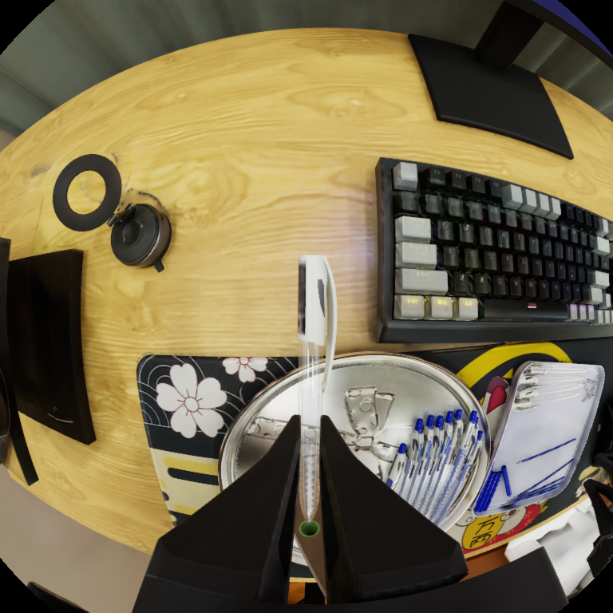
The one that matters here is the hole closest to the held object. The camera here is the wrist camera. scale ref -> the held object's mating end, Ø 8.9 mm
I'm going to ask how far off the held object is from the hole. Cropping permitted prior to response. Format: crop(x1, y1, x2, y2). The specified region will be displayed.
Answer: crop(260, 460, 370, 570)
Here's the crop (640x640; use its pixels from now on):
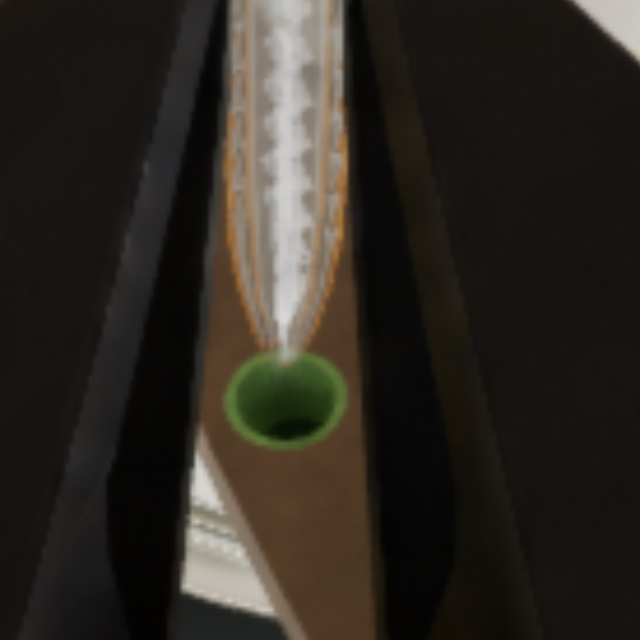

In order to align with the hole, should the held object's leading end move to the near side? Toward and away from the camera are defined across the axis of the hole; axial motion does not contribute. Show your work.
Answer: Leading end at [283, 352], hole at [285, 398]
Gap along the axis ≈ 21.5 mm
Pushed straight in, it lands at [301, 437]
Its miss has a component of 41.0 px to the near side
Scale that way ≈ 8.29 px/mm
Offset = 41.0 / 8.29 = 4.9 mm
Answer: No

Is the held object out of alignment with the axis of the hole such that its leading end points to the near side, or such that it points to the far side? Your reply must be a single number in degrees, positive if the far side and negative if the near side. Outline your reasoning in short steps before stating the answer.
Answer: Leading end at [283, 352]
30 mm back along its center line: [286, 145]
If it were straight, that would be at [251, 190]
The difference has a component of 41.0 px to the far side
At about 10.25 px/mm, that's 41.0 / 10.25 = 4.0 mm
Its rear end leans asin(4.0 / 30) = 8° that way, so its leading end points to the near side
Answer: -8

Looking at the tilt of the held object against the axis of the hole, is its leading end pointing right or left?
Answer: Left

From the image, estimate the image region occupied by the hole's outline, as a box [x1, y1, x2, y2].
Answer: [234, 357, 336, 440]

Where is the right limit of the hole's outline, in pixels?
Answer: [336, 389]

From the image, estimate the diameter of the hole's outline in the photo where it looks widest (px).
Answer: 102 px

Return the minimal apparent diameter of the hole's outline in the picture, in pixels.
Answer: 83 px

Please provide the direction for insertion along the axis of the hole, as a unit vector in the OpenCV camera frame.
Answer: [0.09, 0.94, 0.33]

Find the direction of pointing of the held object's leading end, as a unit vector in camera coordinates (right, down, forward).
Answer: [0.00, 0.98, 0.18]
